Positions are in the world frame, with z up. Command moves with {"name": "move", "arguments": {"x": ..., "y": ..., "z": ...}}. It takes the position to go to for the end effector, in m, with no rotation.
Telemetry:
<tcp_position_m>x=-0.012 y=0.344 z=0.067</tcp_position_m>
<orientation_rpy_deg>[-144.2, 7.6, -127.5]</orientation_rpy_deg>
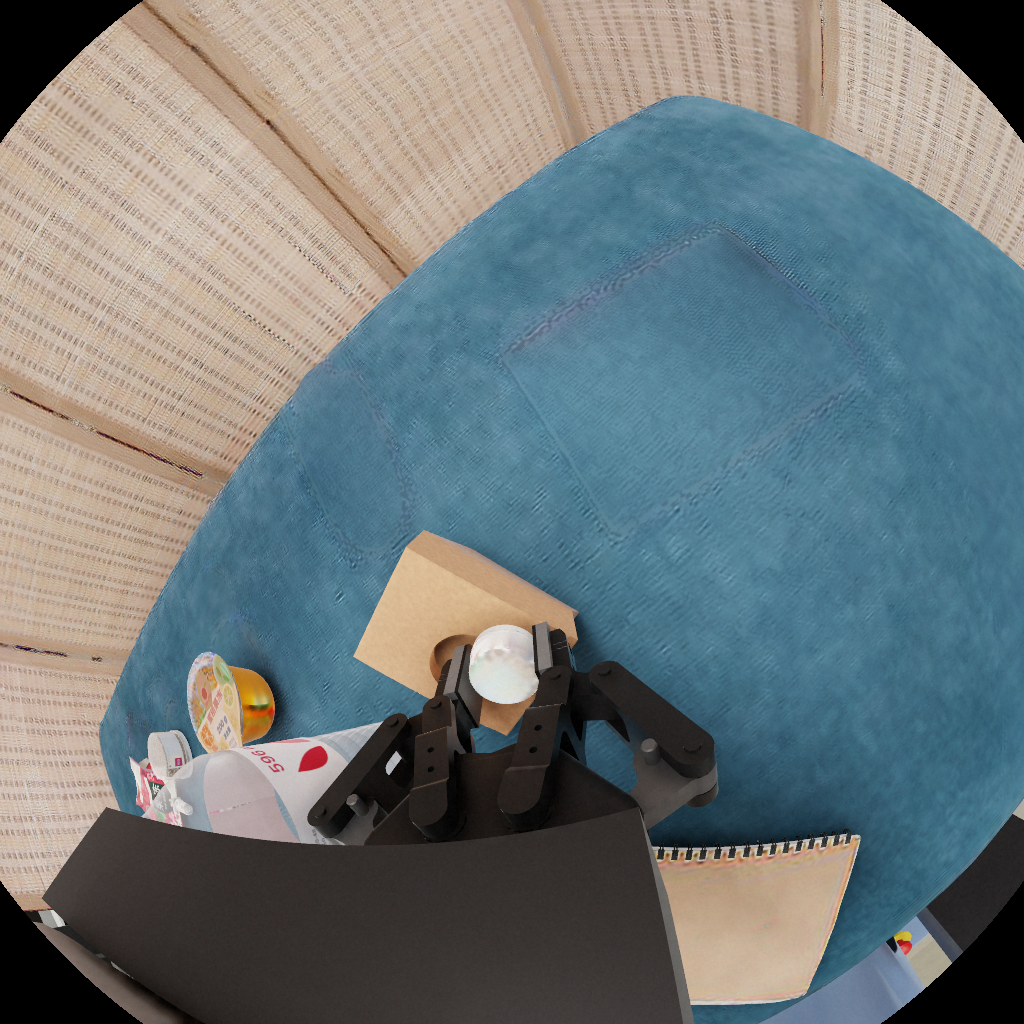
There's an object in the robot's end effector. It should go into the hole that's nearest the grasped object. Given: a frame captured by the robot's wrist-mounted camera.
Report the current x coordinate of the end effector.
-0.012

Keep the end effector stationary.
{"name": "move", "arguments": {"x": -0.012, "y": 0.344, "z": 0.067}}
